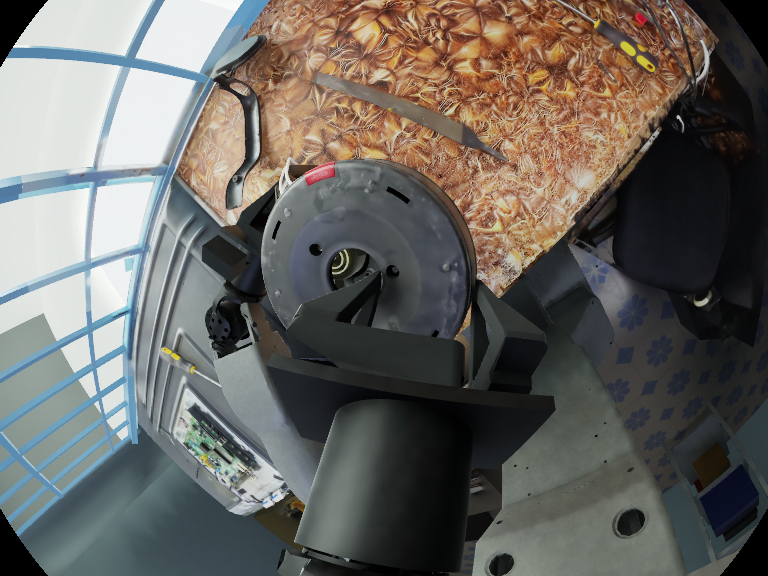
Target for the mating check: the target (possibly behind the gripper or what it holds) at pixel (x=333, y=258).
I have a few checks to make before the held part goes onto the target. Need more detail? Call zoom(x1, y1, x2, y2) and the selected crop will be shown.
zoom(210, 110, 490, 390)
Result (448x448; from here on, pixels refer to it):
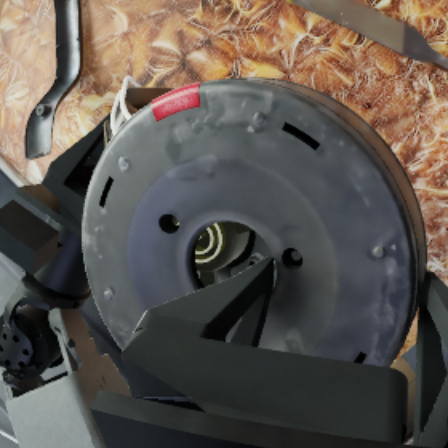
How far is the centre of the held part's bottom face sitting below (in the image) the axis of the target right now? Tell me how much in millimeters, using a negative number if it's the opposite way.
3.1
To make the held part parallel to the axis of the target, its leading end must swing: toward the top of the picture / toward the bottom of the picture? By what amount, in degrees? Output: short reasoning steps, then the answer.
Leading end at (251, 253)
30 mm back along its center line: (222, 274)
If it were straight, that would be at (226, 272)
The difference has a component of 2.8 px toward the bottom of the picture
At about 2.44 px/mm, that's 2.8 / 2.44 = 1.1 mm
Its tail end leans asin(1.1 / 30) = 2° that way, so its leading end points toward the top of the picture
Answer: down, 2°
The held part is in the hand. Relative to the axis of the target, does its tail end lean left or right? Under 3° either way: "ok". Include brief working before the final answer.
Leading end at (251, 253)
30 mm back along its center line: (222, 274)
If it were straight, that would be at (226, 272)
The difference has a component of 4.6 px left
At about 2.37 px/mm, that's 4.6 / 2.37 = 1.9 mm
Its tail end leans asin(1.9 / 30) = 4° that way, so its leading end points right
Answer: left
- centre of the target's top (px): (197, 237)
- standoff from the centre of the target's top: 10.2 mm
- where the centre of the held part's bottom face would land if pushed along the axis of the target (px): (258, 247)
